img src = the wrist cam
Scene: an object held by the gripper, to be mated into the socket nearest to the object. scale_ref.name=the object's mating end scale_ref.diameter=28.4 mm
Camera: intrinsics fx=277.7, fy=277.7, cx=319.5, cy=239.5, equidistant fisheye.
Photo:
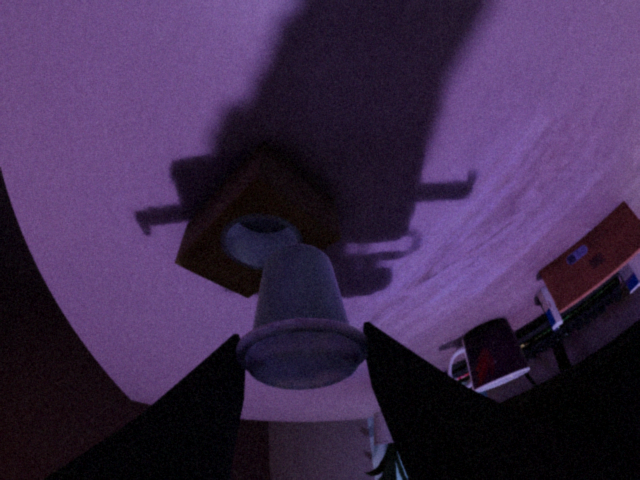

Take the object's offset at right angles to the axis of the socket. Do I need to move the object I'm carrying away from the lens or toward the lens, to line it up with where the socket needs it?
I need to move it away from the lens.
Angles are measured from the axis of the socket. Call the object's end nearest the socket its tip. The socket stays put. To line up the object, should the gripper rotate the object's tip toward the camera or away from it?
Rotate the tip 7° toward the camera.
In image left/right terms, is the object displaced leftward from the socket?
No
